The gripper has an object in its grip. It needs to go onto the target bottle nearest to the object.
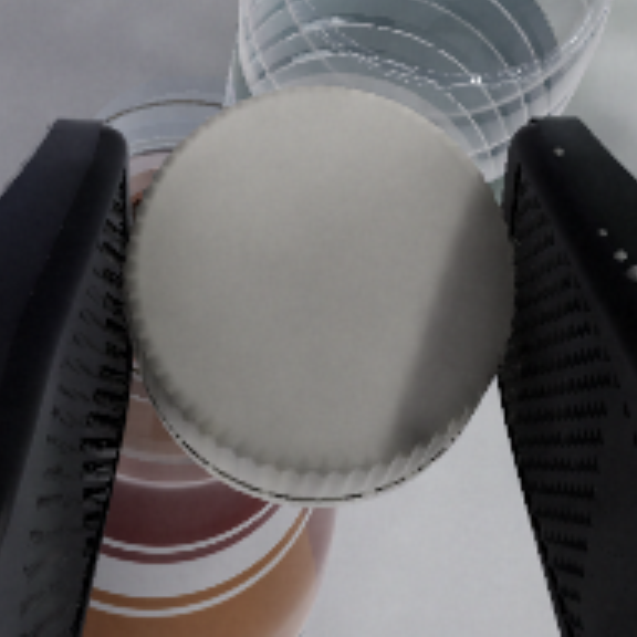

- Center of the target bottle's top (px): (198, 181)
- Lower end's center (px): (314, 314)
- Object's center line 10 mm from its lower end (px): (318, 282)
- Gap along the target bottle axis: 7.5 mm
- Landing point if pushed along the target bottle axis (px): (301, 349)
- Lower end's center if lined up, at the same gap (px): (204, 142)
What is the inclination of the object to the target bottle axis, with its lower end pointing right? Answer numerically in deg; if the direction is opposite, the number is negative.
4.5
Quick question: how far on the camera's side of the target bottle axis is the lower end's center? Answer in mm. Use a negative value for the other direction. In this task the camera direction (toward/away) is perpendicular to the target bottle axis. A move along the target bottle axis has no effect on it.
14.1
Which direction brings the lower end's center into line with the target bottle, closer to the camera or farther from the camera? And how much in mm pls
14.1 mm farther
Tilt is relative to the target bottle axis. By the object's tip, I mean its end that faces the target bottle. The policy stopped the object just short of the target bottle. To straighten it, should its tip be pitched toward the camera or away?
Its tip should be pitched toward the camera.
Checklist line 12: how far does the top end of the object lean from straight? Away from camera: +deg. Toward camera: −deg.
-11.5°
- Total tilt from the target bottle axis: 12.3 deg
